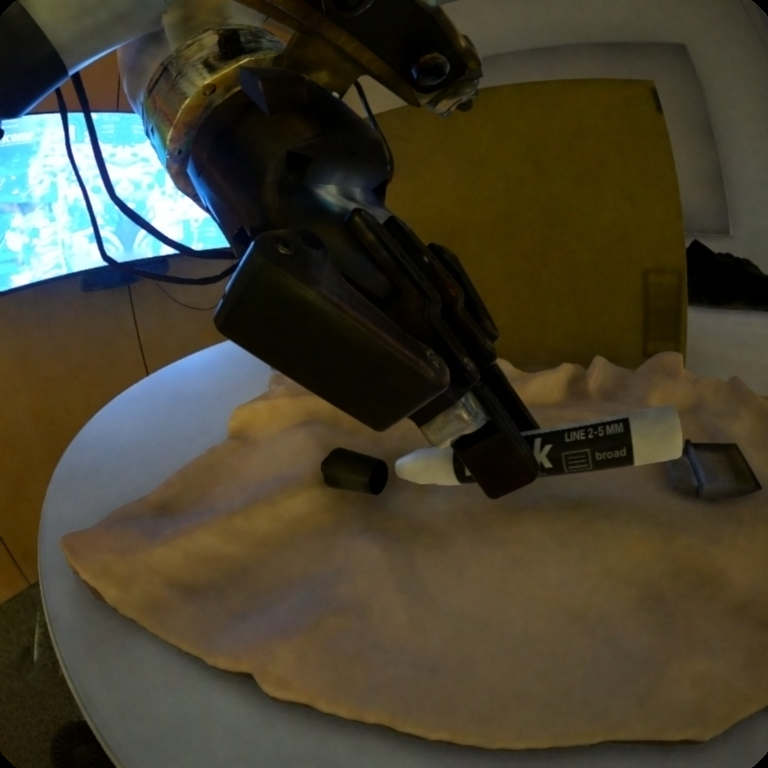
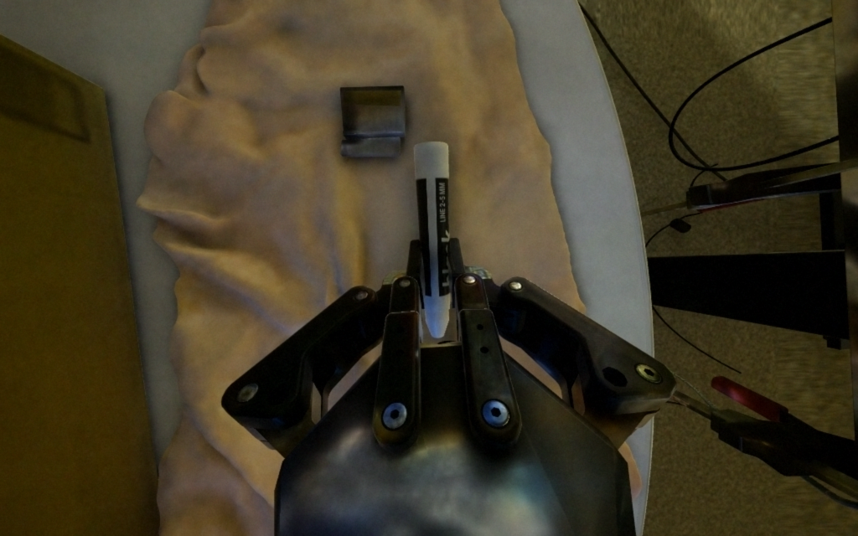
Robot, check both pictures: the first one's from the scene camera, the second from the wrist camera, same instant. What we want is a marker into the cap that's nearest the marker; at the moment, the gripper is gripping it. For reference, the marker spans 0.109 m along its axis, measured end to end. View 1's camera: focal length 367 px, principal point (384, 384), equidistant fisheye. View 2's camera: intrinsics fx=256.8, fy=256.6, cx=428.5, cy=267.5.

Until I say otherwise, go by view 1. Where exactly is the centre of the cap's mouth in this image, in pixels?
(378, 477)
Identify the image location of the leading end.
(400, 468)
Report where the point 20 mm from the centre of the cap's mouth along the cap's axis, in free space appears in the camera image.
(421, 486)
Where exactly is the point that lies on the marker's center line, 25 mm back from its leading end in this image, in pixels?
(453, 463)
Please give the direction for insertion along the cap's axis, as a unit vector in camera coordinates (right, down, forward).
[-0.85, -0.06, 0.52]
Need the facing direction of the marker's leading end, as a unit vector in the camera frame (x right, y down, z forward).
[-0.81, 0.19, 0.56]
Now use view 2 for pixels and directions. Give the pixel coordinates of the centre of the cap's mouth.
(449, 344)
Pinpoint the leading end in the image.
(437, 334)
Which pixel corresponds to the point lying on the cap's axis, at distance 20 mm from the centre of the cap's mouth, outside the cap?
(448, 312)
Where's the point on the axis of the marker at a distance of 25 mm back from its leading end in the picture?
(436, 297)
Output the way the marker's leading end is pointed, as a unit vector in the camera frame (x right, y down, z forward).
[0.04, 0.97, 0.25]
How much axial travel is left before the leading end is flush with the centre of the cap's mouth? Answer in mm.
6.6 mm
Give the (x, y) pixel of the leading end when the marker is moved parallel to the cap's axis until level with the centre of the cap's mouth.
(437, 345)
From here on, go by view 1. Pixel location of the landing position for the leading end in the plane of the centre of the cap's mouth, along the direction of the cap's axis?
(387, 465)
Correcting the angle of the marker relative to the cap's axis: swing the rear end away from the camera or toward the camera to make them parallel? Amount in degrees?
8° away
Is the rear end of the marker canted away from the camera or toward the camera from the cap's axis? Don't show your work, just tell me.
Toward
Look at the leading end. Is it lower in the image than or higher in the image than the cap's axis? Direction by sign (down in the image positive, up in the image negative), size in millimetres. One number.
-5.9
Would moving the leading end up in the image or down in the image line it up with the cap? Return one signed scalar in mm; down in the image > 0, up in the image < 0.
5.9
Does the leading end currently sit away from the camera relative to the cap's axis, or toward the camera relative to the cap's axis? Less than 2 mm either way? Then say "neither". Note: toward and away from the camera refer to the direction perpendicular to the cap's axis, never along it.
Away
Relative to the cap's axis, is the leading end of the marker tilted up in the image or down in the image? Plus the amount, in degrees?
13° down
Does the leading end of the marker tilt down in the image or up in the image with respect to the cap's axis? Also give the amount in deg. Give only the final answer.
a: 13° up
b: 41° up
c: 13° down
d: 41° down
c
